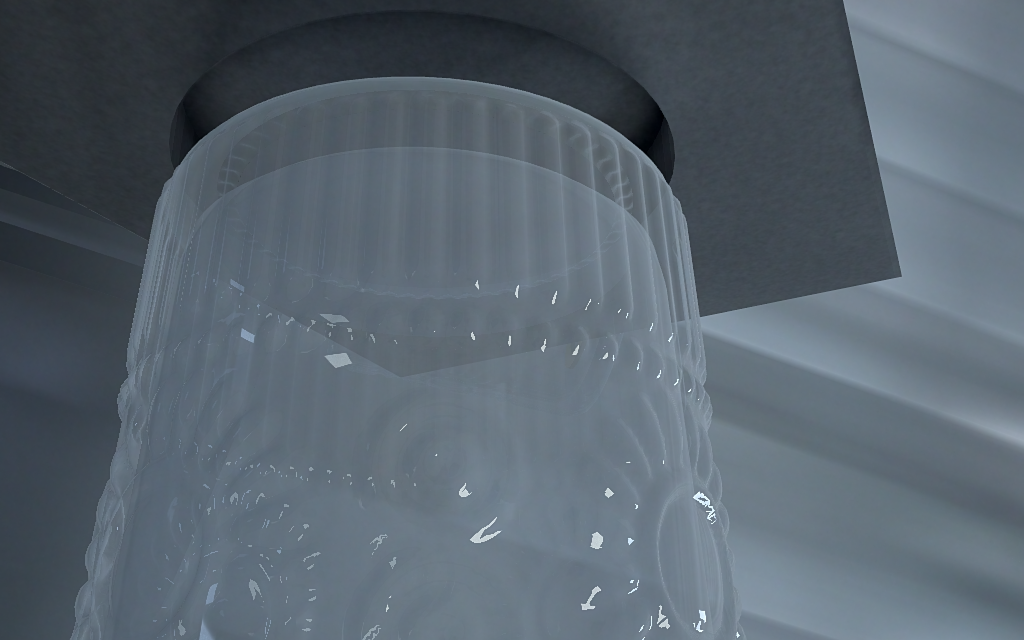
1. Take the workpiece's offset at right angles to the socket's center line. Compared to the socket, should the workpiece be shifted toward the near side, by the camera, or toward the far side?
Toward the far side, 3 mm.
